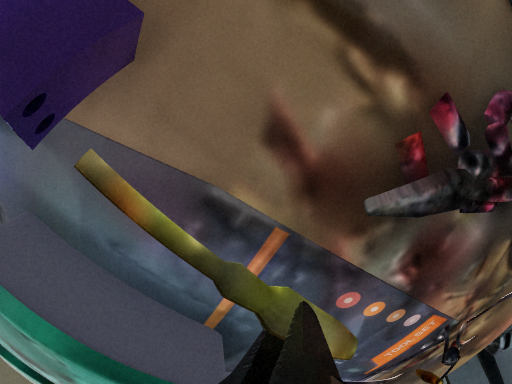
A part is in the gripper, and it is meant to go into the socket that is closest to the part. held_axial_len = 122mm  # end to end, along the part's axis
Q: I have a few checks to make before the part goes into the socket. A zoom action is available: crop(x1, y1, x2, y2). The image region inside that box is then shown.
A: crop(10, 70, 180, 240)
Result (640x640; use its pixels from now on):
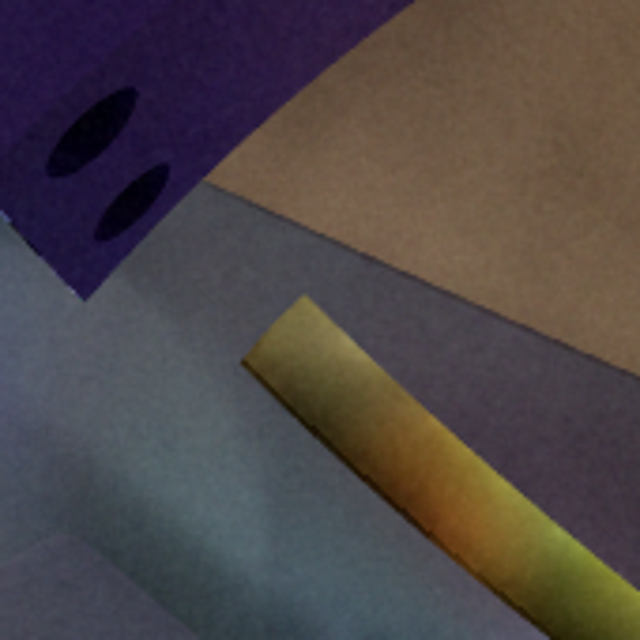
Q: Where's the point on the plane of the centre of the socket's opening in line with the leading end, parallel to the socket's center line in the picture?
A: (102, 143)
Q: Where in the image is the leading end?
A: (270, 326)
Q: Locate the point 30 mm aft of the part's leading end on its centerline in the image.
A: (598, 622)
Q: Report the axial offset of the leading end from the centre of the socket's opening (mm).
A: 20 mm
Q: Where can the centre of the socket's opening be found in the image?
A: (93, 133)
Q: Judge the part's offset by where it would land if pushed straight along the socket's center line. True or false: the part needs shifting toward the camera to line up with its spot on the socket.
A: True
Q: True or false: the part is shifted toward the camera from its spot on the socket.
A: False
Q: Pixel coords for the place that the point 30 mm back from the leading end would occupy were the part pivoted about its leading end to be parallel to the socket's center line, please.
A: (600, 621)
